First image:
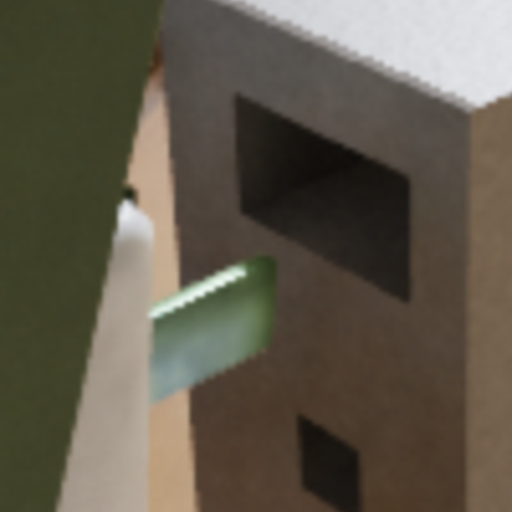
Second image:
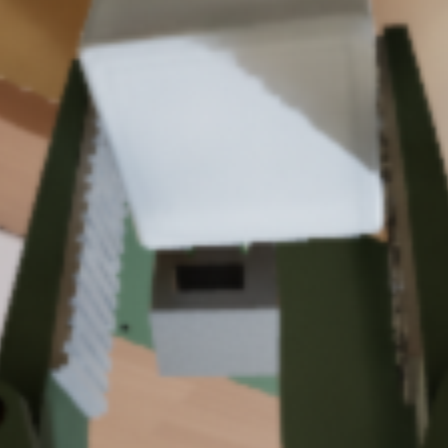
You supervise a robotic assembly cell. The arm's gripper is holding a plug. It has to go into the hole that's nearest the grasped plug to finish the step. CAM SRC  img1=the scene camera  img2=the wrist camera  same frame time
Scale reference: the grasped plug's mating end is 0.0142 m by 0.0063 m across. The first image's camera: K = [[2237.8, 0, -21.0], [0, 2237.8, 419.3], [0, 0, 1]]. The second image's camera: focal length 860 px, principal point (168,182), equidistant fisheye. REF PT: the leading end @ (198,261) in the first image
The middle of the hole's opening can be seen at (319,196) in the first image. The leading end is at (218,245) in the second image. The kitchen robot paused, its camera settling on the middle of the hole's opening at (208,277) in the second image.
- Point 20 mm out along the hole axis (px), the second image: (203,216)
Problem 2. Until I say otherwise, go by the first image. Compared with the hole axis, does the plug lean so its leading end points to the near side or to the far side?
Far side
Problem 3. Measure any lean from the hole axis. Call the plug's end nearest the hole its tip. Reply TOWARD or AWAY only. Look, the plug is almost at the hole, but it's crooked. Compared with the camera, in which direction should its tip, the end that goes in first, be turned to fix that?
TOWARD
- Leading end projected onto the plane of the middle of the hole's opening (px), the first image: (293,217)
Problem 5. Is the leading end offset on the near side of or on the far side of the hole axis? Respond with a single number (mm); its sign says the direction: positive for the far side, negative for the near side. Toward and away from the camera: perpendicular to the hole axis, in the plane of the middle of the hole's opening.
3.8
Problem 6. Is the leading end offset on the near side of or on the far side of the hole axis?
Far side
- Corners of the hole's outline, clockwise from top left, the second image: (174,265), (243,263), (243,290), (172,291)
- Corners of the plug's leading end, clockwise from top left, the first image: (124,179), (280,259), (275,345), (122,263)
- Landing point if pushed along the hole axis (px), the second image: (219,269)
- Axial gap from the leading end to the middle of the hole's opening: 8.0 mm
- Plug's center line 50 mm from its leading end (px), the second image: (178,80)
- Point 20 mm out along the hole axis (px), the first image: (68,310)
